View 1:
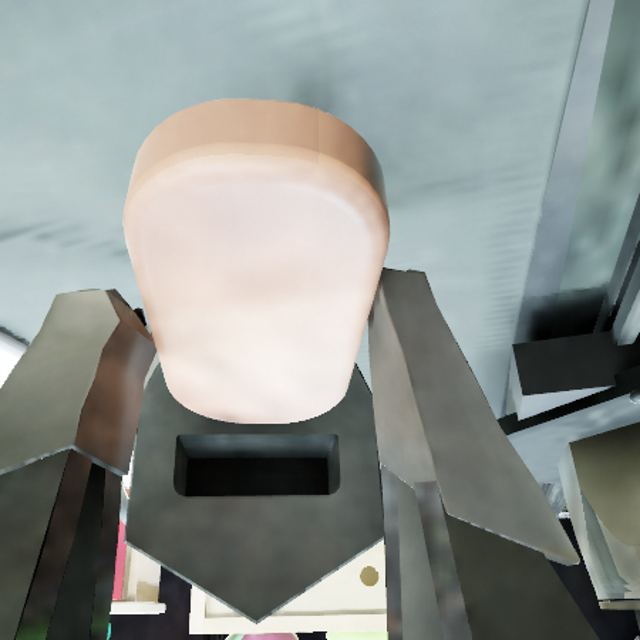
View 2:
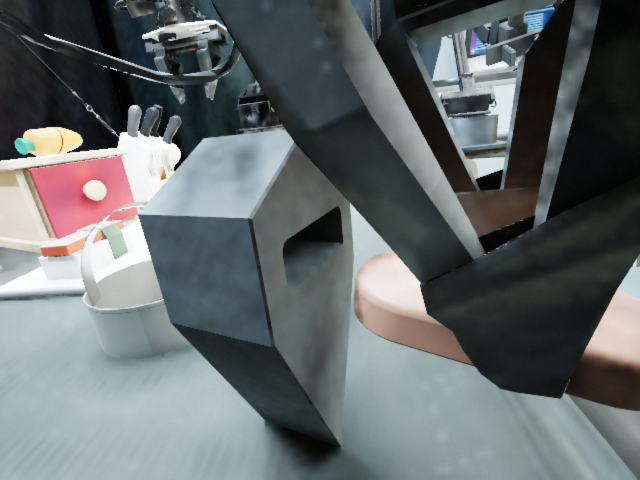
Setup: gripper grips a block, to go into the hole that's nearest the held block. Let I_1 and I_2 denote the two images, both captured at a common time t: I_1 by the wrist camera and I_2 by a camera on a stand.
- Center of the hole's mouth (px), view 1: (257, 464)
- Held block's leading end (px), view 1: (258, 403)
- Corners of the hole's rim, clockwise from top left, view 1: (176, 434), (338, 434), (341, 494), (172, 496)
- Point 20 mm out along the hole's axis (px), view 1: (258, 439)
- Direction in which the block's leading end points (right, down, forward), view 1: [-0.07, 0.54, 0.84]
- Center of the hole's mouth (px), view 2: (317, 243)
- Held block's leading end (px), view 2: (359, 278)
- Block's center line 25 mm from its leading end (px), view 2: (454, 300)
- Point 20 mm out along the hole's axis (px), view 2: (386, 248)
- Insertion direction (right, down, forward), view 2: [-0.90, -0.06, 0.44]
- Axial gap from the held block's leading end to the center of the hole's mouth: 12 mm
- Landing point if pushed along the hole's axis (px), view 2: (321, 274)
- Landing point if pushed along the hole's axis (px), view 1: (258, 421)
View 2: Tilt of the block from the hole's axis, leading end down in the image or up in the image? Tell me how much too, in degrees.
6° up
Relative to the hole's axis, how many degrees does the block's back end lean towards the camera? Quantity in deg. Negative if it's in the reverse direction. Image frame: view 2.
-3
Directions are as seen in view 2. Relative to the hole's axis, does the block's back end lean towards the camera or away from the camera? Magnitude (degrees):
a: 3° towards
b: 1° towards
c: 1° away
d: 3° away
d
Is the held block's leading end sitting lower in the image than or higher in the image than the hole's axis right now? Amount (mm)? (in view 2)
9 mm lower
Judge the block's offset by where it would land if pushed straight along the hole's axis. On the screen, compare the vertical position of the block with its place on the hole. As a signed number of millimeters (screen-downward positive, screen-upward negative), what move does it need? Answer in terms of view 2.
-9 mm
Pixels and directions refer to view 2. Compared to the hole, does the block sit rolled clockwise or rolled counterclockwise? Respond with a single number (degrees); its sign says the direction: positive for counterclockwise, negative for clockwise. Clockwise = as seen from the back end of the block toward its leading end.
-2
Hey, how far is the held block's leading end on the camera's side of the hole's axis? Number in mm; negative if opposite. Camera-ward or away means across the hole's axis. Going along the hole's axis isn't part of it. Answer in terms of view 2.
-4
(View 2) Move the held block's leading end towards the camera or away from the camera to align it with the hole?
Towards
